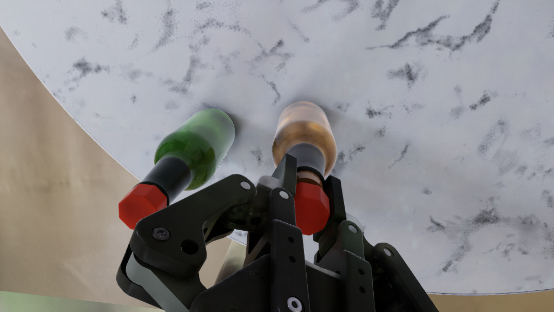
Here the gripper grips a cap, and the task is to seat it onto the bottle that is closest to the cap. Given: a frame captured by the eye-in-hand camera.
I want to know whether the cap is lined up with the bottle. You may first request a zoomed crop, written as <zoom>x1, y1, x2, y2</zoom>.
<zoom>260, 170, 360, 270</zoom>
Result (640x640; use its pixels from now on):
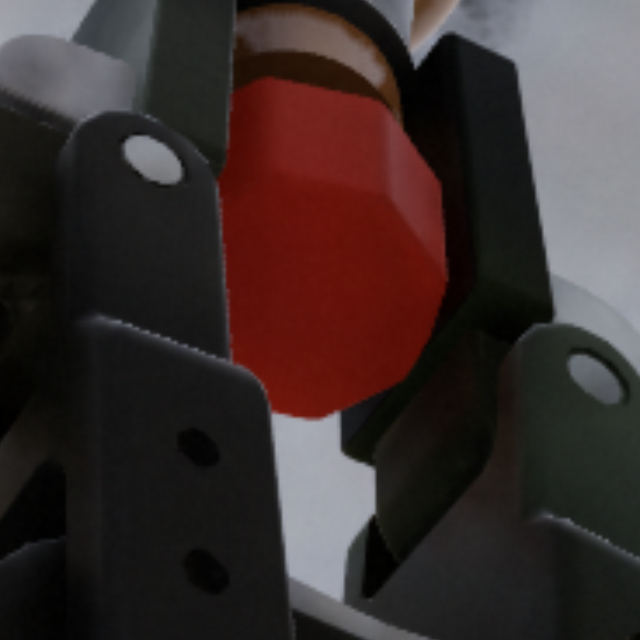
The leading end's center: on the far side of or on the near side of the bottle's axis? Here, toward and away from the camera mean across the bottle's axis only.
Far side
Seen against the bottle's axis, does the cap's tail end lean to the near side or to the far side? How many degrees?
Far side, 8.5°
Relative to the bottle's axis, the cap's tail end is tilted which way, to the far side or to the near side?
Far side
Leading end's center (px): (289, 203)
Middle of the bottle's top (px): (286, 161)
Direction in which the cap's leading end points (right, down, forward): [0.05, -0.45, 0.89]
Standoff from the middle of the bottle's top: 4.4 mm
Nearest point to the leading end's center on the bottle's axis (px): (287, 184)
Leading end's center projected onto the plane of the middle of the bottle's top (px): (288, 180)
